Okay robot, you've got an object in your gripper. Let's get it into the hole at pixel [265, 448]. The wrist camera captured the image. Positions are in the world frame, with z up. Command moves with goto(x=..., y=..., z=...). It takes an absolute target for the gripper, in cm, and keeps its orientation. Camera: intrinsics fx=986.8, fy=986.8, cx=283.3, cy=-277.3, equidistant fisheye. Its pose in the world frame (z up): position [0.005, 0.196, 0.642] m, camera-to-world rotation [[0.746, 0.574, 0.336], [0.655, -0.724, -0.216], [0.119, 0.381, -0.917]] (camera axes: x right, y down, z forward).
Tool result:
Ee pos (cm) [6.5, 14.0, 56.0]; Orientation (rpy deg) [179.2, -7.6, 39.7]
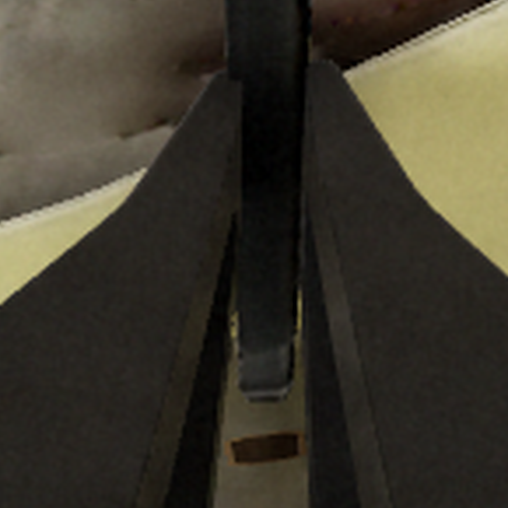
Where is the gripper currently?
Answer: [6.5, 14.0, 56.0]
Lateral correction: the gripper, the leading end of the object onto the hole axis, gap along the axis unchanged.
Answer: goto(x=6.4, y=13.9, z=56.7)
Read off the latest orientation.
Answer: [179.2, -7.6, 39.7]
